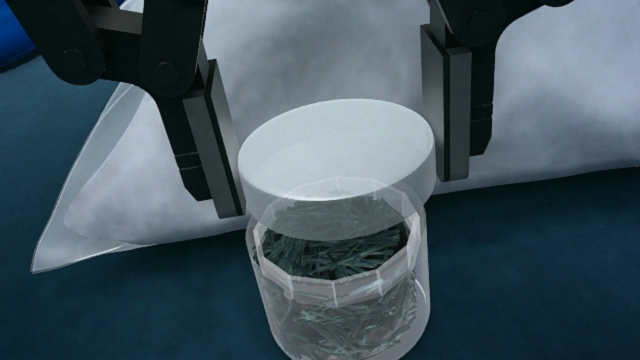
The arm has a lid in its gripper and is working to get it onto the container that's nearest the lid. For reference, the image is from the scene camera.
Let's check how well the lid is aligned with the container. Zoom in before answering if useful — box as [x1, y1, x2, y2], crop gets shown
[180, 70, 460, 350]
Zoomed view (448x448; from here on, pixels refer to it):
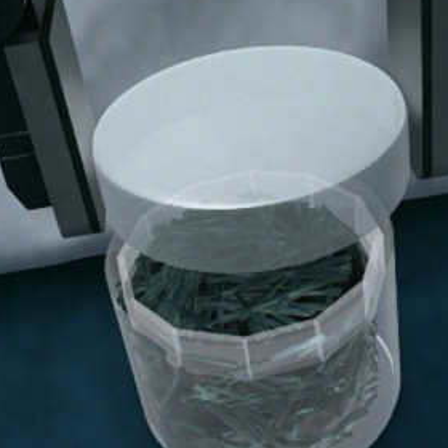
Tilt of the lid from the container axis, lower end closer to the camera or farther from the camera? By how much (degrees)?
1° closer
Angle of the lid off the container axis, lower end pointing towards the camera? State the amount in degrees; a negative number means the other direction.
1
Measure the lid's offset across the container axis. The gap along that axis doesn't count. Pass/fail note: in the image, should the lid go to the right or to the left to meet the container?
To the left
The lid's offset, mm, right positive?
3.2 mm
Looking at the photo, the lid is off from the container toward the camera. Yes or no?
No
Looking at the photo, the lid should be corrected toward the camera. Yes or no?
Yes
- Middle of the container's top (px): (247, 246)
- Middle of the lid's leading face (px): (254, 174)
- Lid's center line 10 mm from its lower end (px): (247, 126)
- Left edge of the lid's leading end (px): (105, 197)
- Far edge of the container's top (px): (237, 172)
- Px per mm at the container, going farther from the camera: 3.5
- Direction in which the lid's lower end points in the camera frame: [0.14, 0.82, 0.55]
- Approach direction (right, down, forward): [0.14, 0.81, 0.56]
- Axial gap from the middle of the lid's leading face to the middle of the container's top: 10.7 mm
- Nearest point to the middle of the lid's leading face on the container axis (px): (239, 198)
